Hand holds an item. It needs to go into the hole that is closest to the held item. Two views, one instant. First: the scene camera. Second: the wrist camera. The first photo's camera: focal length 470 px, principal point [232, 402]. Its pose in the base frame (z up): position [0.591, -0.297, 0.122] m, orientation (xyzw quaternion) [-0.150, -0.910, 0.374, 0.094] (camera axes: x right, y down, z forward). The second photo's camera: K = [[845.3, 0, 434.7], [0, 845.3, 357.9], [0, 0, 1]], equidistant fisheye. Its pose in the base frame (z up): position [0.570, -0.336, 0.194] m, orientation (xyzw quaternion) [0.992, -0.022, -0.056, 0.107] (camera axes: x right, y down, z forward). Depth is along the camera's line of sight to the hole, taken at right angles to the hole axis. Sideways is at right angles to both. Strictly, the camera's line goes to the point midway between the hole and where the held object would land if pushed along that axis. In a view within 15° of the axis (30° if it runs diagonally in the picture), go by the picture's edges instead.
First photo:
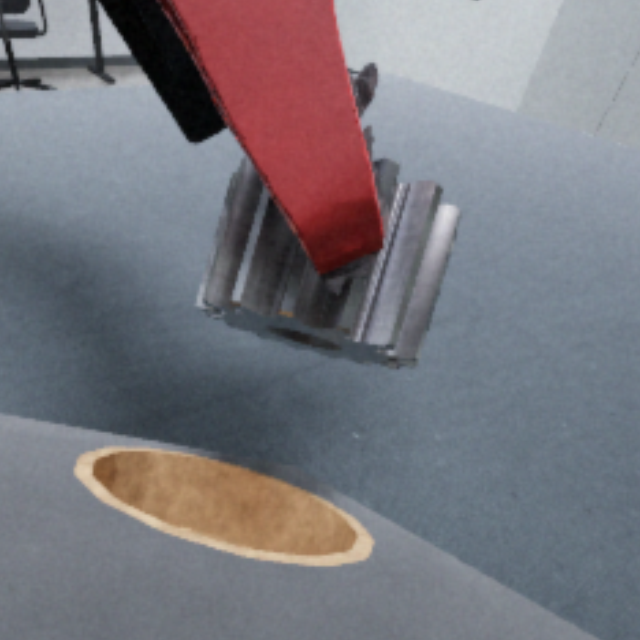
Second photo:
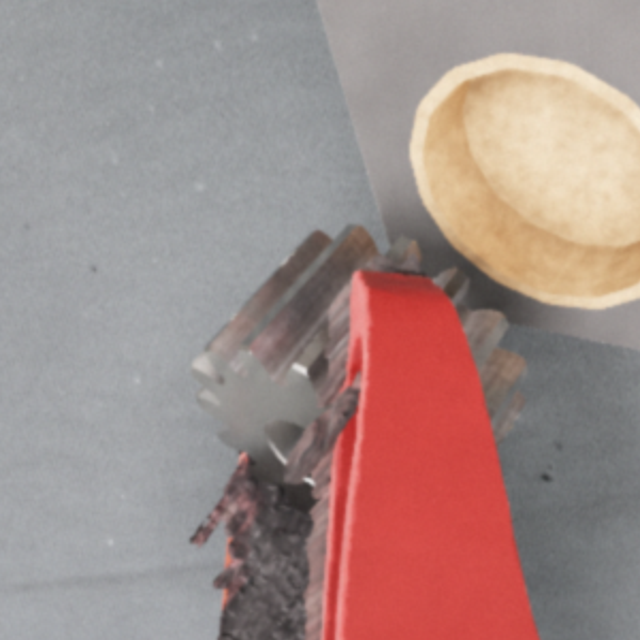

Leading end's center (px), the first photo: [302, 338]
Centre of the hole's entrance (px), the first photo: [225, 493]
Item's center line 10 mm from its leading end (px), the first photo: [317, 287]
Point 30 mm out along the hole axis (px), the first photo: [274, 317]
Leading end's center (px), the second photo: [404, 334]
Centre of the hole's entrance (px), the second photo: [542, 191]
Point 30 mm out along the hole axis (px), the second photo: [459, 309]
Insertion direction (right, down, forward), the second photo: [0.47, -0.67, 0.57]
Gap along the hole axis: 29.2 mm
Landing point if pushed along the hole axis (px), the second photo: [486, 224]
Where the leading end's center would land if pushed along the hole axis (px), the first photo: [261, 484]
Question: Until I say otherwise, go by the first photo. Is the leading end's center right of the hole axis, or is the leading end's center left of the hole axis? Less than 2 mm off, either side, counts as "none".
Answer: Right
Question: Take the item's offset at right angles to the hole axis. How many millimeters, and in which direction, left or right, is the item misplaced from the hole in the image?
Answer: 5.8 mm, right
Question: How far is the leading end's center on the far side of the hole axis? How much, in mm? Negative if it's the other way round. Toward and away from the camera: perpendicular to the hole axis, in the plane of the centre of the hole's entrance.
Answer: 13.5
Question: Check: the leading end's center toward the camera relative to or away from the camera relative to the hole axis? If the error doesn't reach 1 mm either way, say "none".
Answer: Away
